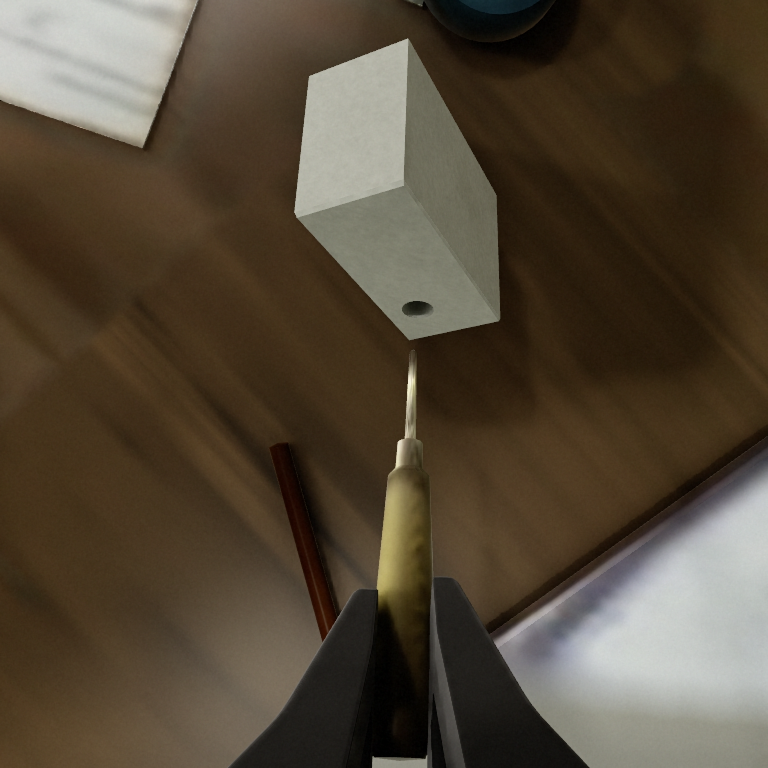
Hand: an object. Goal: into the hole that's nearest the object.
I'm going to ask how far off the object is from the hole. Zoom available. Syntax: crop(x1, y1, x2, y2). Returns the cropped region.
crop(220, 220, 540, 540)
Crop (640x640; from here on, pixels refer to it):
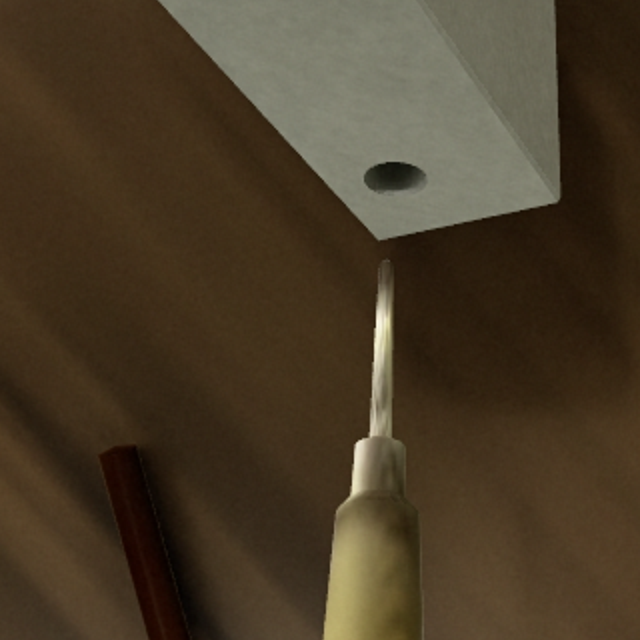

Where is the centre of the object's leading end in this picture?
(386, 258)

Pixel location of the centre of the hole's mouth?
(395, 179)

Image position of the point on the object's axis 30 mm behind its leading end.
(375, 613)

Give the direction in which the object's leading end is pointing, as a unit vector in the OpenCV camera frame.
[0.04, -0.90, 0.43]

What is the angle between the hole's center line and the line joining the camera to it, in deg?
58°

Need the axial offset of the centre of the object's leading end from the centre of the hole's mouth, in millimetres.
9 mm

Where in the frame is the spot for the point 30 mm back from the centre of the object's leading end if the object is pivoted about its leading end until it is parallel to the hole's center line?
(378, 611)

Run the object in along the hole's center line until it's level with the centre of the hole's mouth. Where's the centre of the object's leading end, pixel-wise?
(388, 167)

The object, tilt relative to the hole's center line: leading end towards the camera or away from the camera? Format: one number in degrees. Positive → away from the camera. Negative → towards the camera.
-1

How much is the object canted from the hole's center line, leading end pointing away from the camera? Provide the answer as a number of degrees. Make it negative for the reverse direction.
-1

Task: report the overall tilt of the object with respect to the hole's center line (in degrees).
1°
